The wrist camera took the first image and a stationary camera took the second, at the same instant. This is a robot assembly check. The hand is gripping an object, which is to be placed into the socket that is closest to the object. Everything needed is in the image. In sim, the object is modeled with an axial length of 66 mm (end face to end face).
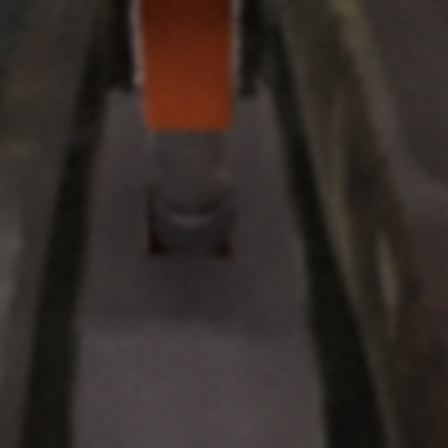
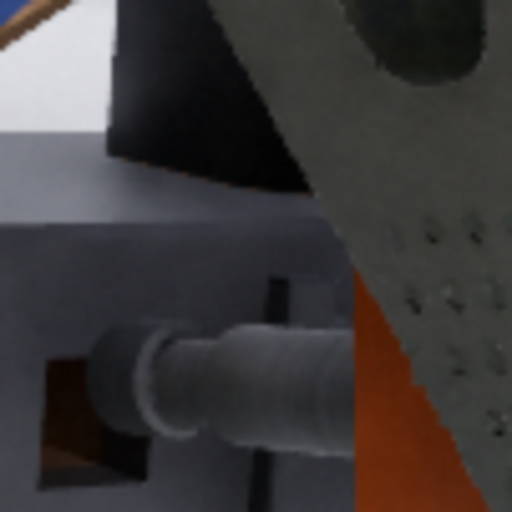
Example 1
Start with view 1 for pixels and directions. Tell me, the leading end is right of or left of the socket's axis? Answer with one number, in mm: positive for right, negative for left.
0.3
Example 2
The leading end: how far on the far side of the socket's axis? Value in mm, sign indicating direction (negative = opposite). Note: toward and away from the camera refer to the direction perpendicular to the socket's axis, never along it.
-4.1
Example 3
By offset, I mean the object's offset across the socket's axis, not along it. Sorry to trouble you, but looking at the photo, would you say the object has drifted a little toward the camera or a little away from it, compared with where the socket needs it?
toward
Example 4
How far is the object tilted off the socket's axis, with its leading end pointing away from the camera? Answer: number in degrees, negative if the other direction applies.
8.5
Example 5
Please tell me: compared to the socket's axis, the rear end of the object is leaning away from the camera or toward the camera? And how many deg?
toward, 8.5 degrees
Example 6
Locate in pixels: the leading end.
(191, 226)
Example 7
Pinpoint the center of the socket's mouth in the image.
(188, 221)
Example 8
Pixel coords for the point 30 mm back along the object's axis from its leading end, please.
(186, 37)
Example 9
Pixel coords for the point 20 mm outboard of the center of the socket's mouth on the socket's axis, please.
(188, 82)
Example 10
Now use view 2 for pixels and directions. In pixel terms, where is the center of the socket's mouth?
(97, 421)
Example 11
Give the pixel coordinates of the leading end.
(128, 375)
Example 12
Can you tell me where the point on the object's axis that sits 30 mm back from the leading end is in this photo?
(409, 399)
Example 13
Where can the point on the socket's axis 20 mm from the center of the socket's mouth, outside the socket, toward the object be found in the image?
(267, 484)
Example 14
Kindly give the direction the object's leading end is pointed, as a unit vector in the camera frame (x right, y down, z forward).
[-0.59, -0.08, 0.80]
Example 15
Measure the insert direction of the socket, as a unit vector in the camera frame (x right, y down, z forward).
[-0.57, -0.22, 0.79]
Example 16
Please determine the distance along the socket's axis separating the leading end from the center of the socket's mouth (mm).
3.7 mm
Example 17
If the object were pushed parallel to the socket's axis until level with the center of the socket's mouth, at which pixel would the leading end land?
(97, 364)
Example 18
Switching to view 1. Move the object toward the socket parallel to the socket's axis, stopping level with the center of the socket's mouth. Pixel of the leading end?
(191, 251)
